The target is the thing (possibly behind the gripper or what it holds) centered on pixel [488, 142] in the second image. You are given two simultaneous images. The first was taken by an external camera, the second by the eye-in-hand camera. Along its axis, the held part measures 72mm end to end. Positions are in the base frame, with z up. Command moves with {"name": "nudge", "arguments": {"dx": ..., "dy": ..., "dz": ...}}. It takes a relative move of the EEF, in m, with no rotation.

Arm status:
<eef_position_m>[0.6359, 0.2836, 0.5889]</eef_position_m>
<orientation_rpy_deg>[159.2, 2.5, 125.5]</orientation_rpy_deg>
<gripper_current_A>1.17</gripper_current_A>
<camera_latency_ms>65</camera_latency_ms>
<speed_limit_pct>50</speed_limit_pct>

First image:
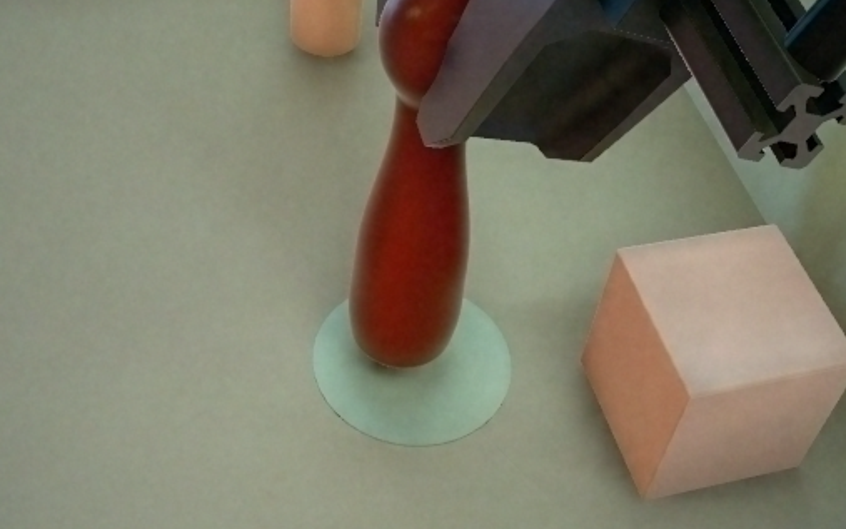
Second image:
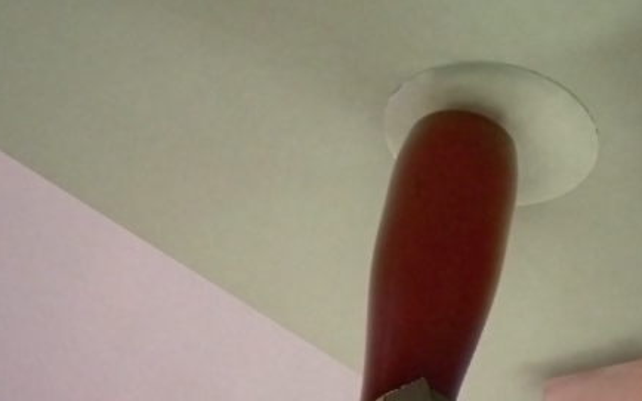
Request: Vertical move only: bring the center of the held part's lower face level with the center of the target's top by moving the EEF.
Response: {"name": "nudge", "arguments": {"dx": 0.0000, "dy": 0.0000, "dz": -0.0031}}

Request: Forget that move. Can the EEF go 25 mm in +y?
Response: {"name": "nudge", "arguments": {"dx": 0.0000, "dy": 0.0250, "dz": 0.0000}}
